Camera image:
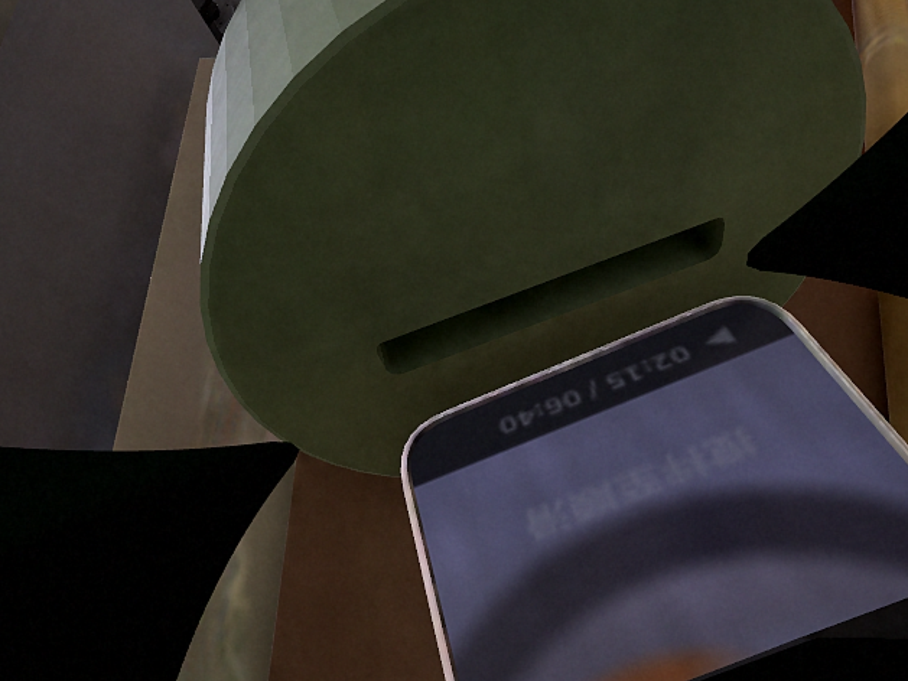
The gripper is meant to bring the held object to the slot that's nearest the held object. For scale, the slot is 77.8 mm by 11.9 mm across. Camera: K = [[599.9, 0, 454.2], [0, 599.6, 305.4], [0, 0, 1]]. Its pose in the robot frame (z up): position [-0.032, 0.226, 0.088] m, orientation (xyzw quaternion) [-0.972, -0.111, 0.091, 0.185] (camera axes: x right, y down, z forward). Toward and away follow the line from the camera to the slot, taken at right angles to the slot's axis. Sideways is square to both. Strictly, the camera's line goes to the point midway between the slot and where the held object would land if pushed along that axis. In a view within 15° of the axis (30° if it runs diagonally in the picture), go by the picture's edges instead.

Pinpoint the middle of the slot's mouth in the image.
(553, 298)
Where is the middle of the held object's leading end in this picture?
(576, 368)
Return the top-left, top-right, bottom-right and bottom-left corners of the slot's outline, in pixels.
(373, 345), (726, 214), (720, 255), (390, 378)
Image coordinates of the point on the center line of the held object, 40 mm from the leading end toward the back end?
(678, 570)
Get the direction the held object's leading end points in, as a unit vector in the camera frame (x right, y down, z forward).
[-0.26, -0.70, 0.66]
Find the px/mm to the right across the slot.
4.7
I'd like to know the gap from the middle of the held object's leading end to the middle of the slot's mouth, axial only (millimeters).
17 mm
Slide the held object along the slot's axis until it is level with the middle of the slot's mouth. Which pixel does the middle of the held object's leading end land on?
(544, 309)
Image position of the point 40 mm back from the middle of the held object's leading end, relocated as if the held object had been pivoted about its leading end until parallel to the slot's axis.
(682, 567)
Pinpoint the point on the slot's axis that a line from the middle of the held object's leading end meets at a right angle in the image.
(586, 357)
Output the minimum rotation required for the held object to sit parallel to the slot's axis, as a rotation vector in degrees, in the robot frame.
[-1, -1, 1]
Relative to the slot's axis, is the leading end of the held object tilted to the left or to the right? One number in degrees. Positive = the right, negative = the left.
+1
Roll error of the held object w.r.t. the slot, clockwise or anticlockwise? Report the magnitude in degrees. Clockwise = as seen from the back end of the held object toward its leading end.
anticlockwise, 5°
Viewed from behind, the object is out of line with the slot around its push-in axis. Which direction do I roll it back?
Clockwise
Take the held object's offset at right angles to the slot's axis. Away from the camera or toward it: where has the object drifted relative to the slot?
Away from it
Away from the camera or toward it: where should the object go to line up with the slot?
Toward it
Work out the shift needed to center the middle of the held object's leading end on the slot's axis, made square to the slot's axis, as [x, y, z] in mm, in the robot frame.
[1.5, 1.9, 2.1]
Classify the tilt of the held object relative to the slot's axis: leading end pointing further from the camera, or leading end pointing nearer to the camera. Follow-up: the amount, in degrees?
nearer, 1°
